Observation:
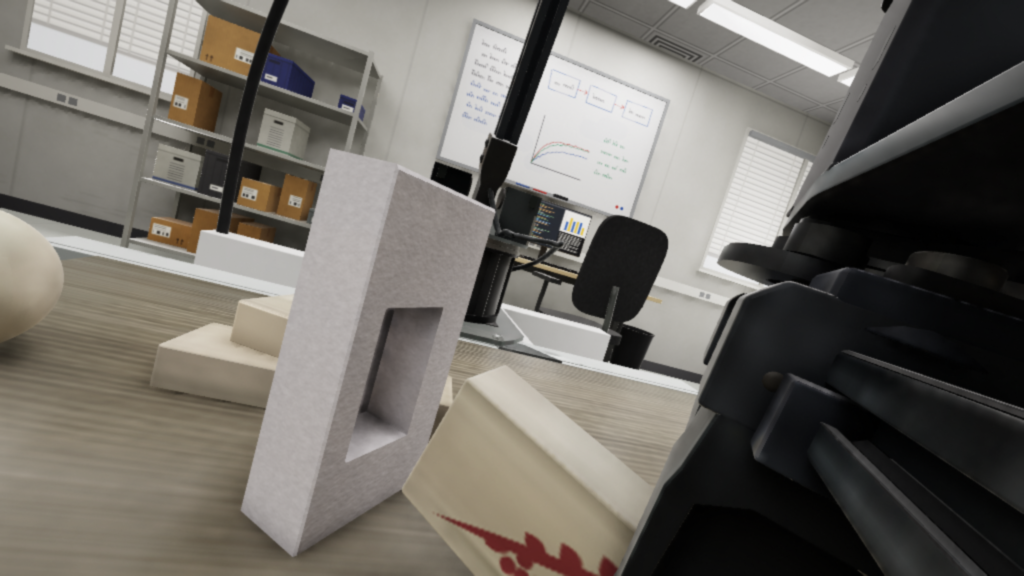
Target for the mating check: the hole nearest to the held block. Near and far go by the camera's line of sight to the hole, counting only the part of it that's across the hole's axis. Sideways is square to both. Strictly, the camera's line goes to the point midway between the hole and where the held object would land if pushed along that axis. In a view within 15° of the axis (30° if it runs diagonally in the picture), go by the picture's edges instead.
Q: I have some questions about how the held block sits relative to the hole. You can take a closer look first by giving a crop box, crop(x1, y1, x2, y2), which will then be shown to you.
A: crop(310, 136, 750, 576)
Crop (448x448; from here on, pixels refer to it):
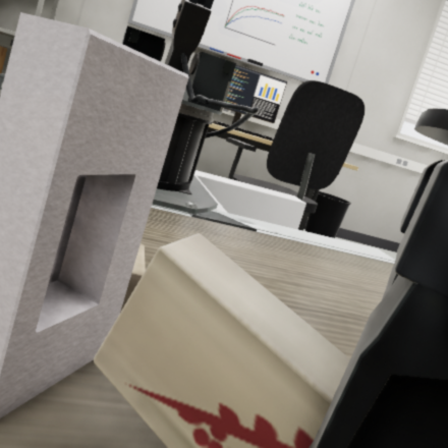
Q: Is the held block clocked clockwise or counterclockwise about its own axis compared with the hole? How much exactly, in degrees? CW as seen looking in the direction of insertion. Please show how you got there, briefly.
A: Across its leading end, its midline runs from (115, 345) to (180, 237)
Matched to the hole, that would run from (112, 347) to (182, 237)
So it's rolled about 3° counterclockwise
Answer: 3° counterclockwise
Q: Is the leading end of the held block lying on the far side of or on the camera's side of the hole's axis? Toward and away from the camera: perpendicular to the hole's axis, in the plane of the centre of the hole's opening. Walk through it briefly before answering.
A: Leading end at (146, 294), hole at (89, 247)
Gap along the axis ≈ 18.3 mm
Pushed straight in, it lands at (79, 257)
Its miss has a component of 3.9 px towards the camera
Scale that way ≈ 2.52 px/mm
Offset = 3.9 / 2.52 = 1.5 mm
Answer: Camera's side
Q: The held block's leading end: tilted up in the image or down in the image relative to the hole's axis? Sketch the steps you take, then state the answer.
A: Leading end at (146, 294)
30 mm back along its center line: (265, 411)
If it were straight, that would be at (287, 371)
The difference has a component of 48.0 px down in the image
At about 6.37 px/mm, that's 48.0 / 6.37 = 7.5 mm
Its rear end leans asin(7.5 / 30) = 14° that way, so its leading end points up in the image
Answer: Up
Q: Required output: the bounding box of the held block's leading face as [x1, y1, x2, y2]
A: [90, 231, 198, 361]
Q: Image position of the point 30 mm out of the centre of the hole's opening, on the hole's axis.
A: (204, 308)
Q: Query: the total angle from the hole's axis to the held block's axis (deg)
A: 16
